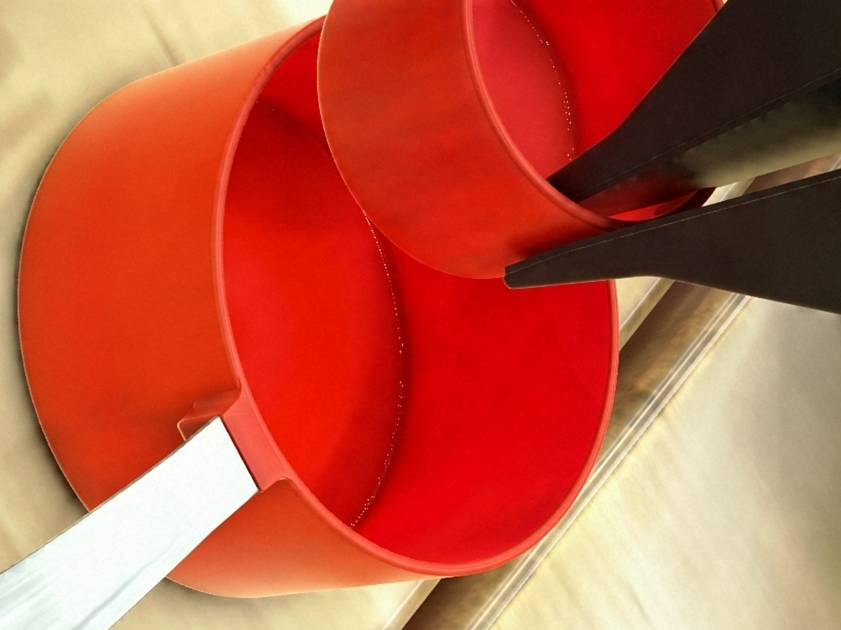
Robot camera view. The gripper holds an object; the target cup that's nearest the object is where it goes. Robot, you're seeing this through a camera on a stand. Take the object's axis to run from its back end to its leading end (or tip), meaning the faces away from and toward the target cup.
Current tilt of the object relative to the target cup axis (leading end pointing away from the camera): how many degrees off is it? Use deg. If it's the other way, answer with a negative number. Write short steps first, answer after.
Leading end at (444, 112)
30 mm back along its center line: (583, 58)
If it were straight, that would be at (598, 69)
The difference has a component of 11.3 px toward the camera
At about 4.53 px/mm, that's 11.3 / 4.53 = 2.5 mm
Its back end leans asin(2.5 / 30) = 5° that way, so its leading end points away from the camera
Final answer: 5
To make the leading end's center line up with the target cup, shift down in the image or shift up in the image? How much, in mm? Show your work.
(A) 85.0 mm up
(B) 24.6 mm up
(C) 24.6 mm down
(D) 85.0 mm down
Leading end at (444, 112), target cup at (428, 287)
Gap along the axis ≈ 17.3 mm
Pushed straight in, it lands at (361, 135)
Its miss has a component of 163.6 px up in the image
Scale that way ≈ 6.66 px/mm
Offset = 163.6 / 6.66 = 24.6 mm
Final answer: C
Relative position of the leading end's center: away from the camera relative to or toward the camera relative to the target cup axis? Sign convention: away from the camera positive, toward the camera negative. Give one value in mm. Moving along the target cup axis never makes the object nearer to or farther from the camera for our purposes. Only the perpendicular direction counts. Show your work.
Leading end at (444, 112), target cup at (428, 287)
Gap along the axis ≈ 17.3 mm
Pushed straight in, it lands at (361, 135)
Its miss has a component of 28.3 px toward the camera
Scale that way ≈ 4.53 px/mm
Offset = 28.3 / 4.53 = 6.2 mm
Final answer: -6.2
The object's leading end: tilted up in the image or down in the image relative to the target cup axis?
Down
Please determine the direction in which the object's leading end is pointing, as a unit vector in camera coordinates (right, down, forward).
[-0.64, 0.19, 0.74]
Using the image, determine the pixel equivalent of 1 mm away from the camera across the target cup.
4.5
